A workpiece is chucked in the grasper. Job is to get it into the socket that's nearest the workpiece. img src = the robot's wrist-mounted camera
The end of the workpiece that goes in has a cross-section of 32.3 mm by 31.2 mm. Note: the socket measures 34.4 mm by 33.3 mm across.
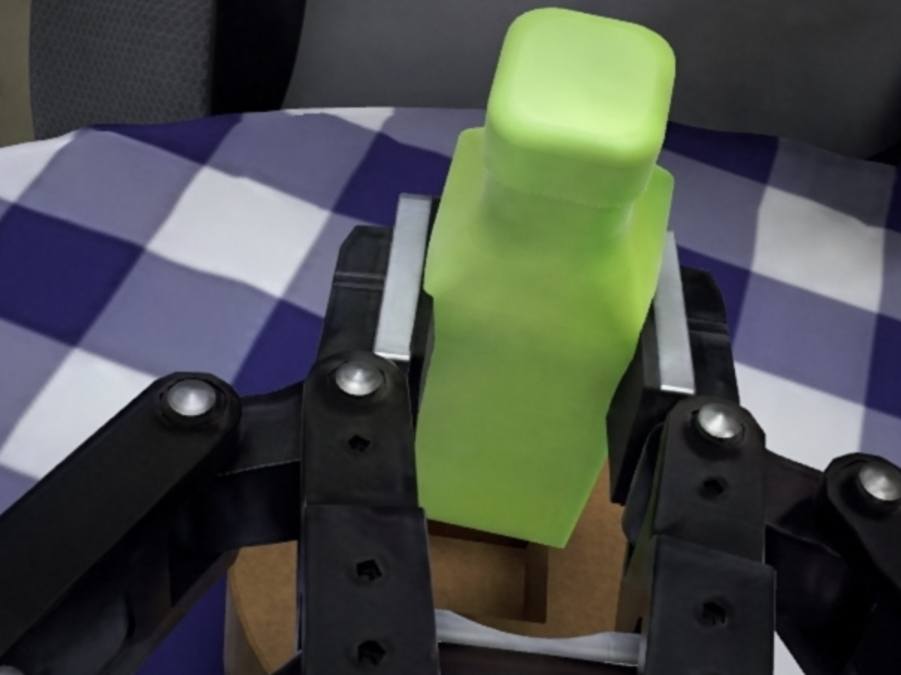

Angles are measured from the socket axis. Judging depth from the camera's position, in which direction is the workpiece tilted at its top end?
Toward the camera's position
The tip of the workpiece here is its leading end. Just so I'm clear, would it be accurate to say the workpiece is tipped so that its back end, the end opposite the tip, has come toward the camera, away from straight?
Yes
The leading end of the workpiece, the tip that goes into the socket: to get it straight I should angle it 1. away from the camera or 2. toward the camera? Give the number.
2
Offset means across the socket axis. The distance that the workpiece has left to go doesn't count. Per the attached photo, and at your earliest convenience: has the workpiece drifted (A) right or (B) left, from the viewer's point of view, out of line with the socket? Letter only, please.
B
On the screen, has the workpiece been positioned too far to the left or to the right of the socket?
It has been positioned too far to the left.
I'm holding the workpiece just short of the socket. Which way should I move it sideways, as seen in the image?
Right.
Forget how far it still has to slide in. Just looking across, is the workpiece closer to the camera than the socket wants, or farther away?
closer
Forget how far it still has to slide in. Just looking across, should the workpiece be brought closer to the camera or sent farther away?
farther away
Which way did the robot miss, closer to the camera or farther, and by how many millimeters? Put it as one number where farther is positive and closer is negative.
-1.9 mm
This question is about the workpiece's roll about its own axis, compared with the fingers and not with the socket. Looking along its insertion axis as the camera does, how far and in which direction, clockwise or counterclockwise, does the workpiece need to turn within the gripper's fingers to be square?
It needs to turn 6° counterclockwise in the fingers.
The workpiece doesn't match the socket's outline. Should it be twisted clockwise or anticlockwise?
anticlockwise
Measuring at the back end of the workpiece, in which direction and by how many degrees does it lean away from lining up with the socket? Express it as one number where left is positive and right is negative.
+2°
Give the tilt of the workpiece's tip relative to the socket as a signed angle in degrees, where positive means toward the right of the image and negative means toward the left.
+2°
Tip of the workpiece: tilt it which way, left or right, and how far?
2° to the left
